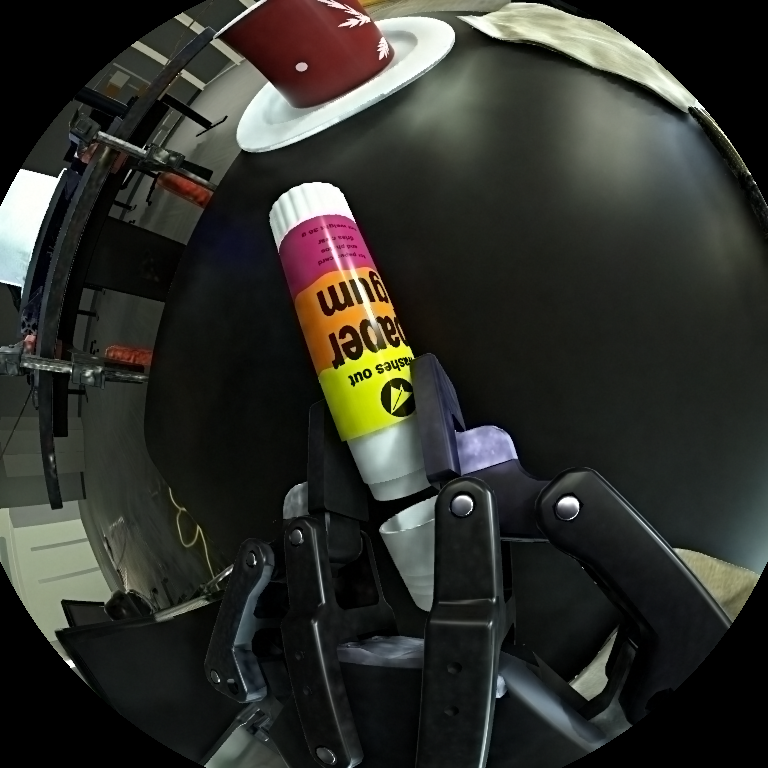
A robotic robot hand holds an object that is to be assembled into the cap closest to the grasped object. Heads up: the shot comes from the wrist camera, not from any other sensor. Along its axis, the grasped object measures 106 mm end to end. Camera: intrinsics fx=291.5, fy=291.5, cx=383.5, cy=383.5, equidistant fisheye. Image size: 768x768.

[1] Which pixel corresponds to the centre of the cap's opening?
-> x=422, y=510

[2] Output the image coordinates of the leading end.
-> x=411, y=484

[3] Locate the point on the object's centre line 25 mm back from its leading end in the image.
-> x=382, y=410

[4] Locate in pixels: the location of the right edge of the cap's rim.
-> x=463, y=492

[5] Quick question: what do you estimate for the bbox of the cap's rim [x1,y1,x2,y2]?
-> [382, 491, 464, 531]

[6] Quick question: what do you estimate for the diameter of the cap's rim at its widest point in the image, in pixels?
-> 89

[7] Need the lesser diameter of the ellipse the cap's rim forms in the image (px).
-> 20

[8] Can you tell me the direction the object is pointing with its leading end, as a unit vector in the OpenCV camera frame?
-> [0.36, 0.93, -0.10]

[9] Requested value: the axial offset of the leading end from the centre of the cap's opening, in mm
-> 9.6

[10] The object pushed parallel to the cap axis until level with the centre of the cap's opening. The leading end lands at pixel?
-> x=423, y=511

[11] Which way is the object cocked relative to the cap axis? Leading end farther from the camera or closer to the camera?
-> Farther

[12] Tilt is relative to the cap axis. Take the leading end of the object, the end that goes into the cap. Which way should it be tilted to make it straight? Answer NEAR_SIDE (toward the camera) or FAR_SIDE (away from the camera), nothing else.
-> NEAR_SIDE

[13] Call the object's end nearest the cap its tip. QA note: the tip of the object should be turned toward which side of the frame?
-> Right

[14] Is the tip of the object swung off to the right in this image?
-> No.
